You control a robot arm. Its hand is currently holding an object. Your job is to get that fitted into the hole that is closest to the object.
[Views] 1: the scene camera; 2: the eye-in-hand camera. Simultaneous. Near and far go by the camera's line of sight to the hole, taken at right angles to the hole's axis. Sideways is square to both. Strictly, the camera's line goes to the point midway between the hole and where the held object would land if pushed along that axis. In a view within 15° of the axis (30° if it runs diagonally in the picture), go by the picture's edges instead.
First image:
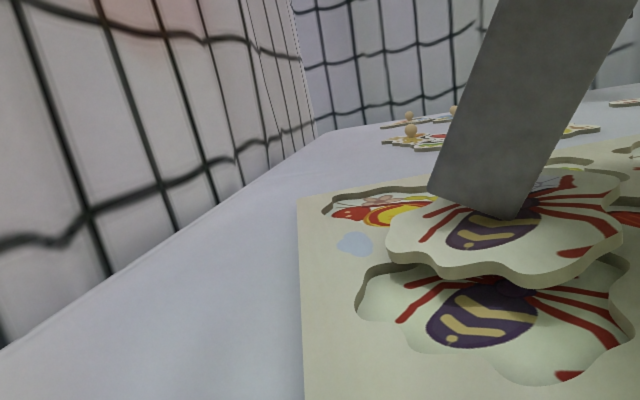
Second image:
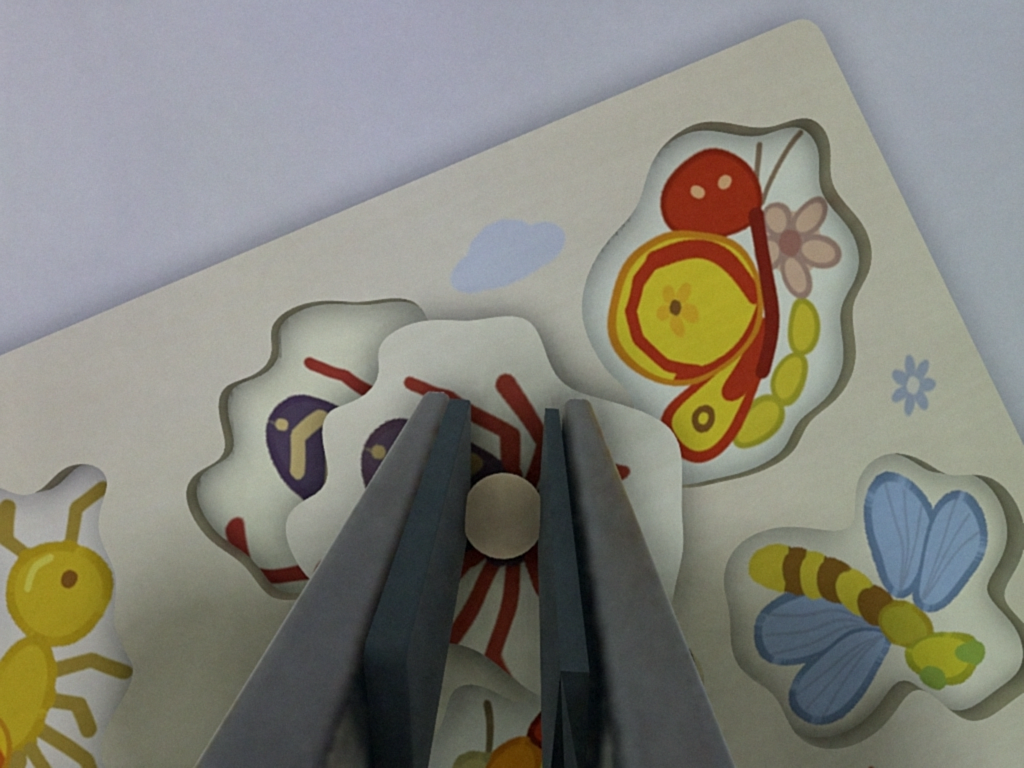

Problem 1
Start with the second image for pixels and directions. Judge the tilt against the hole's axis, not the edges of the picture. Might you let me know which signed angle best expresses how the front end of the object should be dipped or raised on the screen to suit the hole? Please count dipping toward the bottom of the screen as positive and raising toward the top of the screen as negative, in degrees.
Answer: -6°
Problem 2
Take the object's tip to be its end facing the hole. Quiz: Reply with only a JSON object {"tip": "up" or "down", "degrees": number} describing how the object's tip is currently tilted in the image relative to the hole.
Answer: {"tip": "down", "degrees": 6}
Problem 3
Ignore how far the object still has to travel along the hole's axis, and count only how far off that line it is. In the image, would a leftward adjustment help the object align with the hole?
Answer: Yes
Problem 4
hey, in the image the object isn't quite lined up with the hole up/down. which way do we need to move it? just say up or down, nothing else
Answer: up
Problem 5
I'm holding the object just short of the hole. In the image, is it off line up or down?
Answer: down
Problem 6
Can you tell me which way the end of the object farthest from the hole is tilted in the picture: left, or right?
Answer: Left
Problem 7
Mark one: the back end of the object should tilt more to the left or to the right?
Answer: right
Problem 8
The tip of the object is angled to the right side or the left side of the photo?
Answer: It is angled to the right side.
